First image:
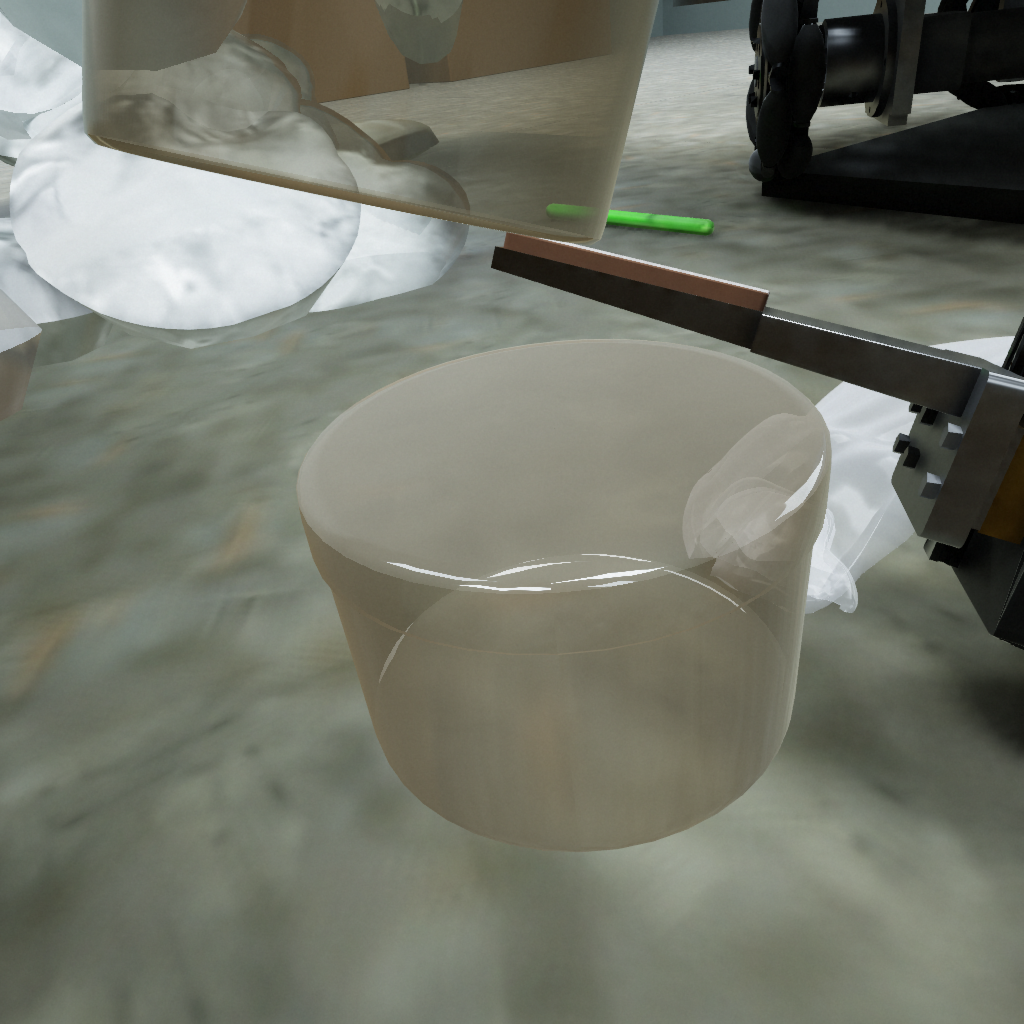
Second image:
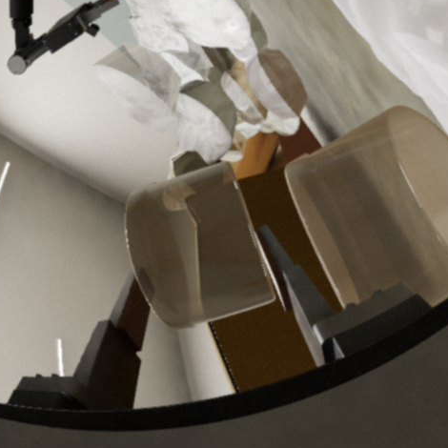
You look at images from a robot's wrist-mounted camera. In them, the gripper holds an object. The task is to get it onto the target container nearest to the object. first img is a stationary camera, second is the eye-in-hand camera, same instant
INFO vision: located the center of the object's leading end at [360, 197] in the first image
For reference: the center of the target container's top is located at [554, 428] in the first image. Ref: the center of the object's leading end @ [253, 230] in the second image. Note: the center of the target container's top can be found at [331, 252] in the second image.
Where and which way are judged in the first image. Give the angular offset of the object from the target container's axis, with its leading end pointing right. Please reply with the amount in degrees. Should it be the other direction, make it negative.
-18
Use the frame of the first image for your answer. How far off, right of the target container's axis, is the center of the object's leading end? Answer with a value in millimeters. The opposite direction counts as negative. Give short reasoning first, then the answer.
Leading end at [360, 197], target container at [554, 428]
Gap along the axis ≈ 39.1 mm
Pushed straight on, it lands at [399, 393]
Its miss has a component of 147.1 px left
Scale that way ≈ 5.1 px/mm
Offset = 147.1 / 5.1 = 28.8 mm
Answer: -28.8
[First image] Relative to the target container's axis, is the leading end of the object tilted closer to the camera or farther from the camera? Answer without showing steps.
closer
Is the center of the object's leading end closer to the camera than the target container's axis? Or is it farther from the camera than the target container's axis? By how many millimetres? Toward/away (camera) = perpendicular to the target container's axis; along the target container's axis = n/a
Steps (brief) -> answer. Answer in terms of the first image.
The first image: leading end at [360, 197], target container at [554, 428]
The second image: leading end at [253, 230], target container at [331, 252]
Let g be the gap along the axis, d the offset away from the first image's camera, and s the offset to the right in the first image
s ≈ -28.8 mm
In the first image it looks 45.7 mm out along the axis: 0.9 g + 0.43 d + 0.05 s = 45.7
In the second image it looks -32.8 mm across the axis (down is positive): -0.98 d + 0.21 s = -32.8
Solving: g = 39.3 mm, d = 27.3 mm
Answer: farther, 27.3 mm
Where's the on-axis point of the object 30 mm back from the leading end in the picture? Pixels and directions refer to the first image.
[382, 14]
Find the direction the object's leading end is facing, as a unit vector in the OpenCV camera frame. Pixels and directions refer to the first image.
[-0.19, 0.92, 0.34]
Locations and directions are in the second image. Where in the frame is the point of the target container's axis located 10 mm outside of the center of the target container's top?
[313, 261]
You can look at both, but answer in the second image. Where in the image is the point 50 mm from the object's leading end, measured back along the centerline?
[177, 254]
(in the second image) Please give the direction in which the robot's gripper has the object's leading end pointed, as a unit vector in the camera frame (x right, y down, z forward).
[0.95, -0.32, -0.01]
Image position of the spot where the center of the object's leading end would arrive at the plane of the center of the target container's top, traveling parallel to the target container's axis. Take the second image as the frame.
[309, 199]
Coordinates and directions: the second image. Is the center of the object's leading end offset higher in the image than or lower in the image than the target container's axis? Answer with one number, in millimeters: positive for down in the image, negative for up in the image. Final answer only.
-30.1
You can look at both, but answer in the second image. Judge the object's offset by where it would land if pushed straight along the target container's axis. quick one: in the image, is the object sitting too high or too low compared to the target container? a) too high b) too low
a
